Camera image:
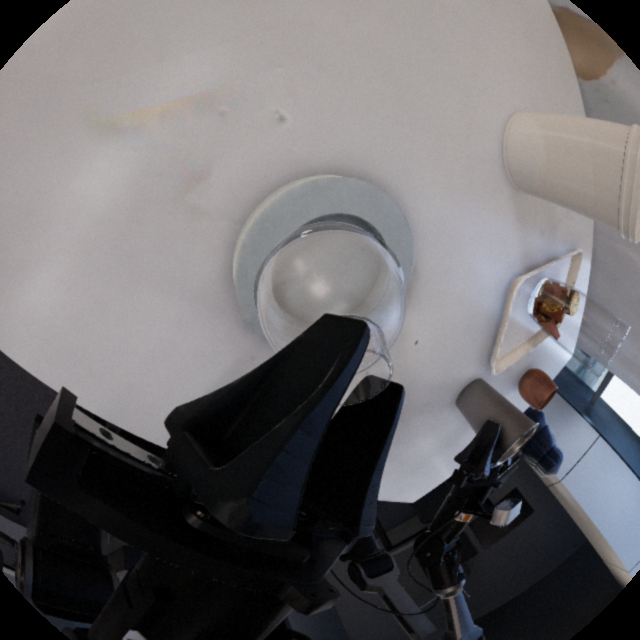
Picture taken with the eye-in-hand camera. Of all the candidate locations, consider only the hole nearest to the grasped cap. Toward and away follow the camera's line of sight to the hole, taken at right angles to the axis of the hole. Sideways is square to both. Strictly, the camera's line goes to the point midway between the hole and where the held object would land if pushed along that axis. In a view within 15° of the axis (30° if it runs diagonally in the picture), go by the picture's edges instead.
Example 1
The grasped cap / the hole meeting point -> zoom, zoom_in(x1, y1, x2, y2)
zoom_in(200, 150, 460, 410)
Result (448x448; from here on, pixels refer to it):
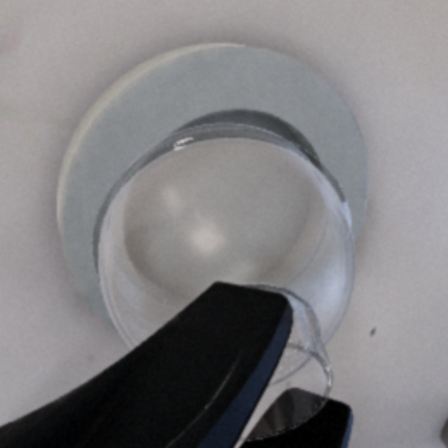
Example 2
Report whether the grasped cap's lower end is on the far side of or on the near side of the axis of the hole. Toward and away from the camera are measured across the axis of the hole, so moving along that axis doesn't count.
near side
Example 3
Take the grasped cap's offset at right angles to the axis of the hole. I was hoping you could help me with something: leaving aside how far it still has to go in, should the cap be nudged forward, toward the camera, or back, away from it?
back
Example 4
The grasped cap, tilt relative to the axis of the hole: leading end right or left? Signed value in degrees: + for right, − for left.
16
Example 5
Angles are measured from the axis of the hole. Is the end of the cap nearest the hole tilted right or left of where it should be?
right
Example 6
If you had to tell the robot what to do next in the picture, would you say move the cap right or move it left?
I'd say move it right.
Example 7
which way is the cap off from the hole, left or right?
left
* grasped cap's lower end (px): (219, 228)
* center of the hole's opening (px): (232, 217)
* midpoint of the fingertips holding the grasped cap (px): (294, 360)
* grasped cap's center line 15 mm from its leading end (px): (224, 252)
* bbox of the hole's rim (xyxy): [123, 109, 325, 310]
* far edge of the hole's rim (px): (287, 278)
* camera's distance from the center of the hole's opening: 18.8 cm
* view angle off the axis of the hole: 32°
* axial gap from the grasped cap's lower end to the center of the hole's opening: 12.7 mm
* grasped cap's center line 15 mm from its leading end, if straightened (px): (235, 246)
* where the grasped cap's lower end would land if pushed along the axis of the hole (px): (207, 215)
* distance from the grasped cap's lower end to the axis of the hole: 10.4 mm
